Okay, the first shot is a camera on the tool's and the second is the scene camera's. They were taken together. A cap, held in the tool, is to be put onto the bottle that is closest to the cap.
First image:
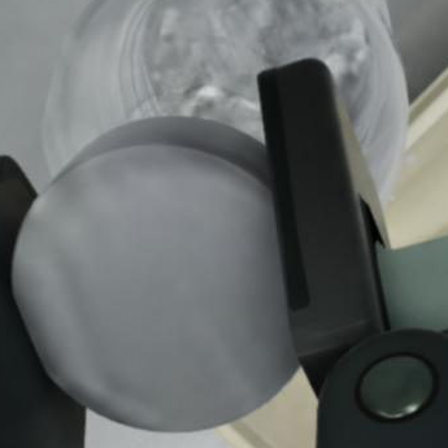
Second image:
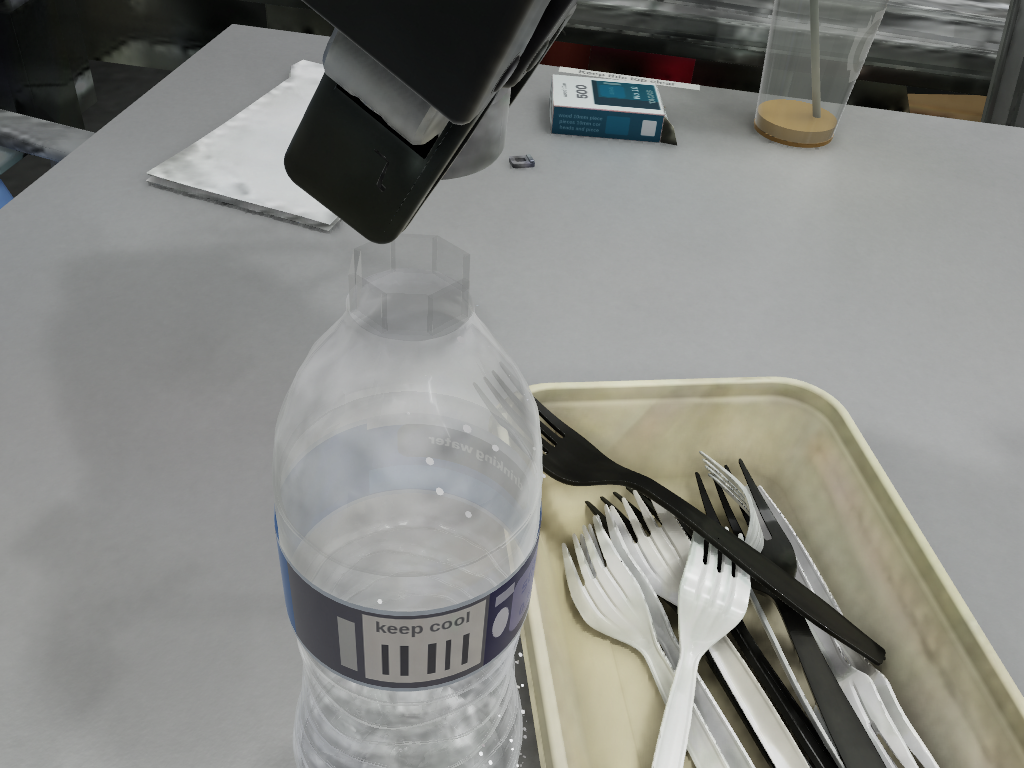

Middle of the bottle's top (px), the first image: (192, 194)
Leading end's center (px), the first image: (182, 253)
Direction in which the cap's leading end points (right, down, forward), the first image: [0.08, -0.32, 0.94]
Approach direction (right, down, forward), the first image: [0.06, -0.27, 0.96]
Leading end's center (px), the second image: (420, 139)
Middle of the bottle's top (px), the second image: (410, 264)
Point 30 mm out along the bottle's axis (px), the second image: (411, 113)
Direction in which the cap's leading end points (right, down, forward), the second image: [-0.10, 0.73, 0.67]
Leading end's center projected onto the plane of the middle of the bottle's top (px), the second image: (418, 261)
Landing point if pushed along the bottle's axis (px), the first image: (206, 197)
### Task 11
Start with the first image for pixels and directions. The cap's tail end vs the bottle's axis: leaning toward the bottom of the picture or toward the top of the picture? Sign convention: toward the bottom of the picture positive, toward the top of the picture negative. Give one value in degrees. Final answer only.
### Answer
3
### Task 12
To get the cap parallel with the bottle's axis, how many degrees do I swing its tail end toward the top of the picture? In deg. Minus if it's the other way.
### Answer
3
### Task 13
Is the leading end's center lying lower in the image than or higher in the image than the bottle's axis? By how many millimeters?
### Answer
Lower, 0.4 mm
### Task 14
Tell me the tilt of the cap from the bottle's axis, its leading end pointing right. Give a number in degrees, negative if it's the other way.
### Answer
1
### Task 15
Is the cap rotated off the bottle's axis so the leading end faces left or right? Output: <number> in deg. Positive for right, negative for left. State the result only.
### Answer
1
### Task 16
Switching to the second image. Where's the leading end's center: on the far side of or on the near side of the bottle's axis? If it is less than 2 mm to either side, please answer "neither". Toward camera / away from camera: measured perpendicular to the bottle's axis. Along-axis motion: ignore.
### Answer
neither
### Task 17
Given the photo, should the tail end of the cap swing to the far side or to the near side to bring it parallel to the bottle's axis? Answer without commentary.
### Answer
Far side
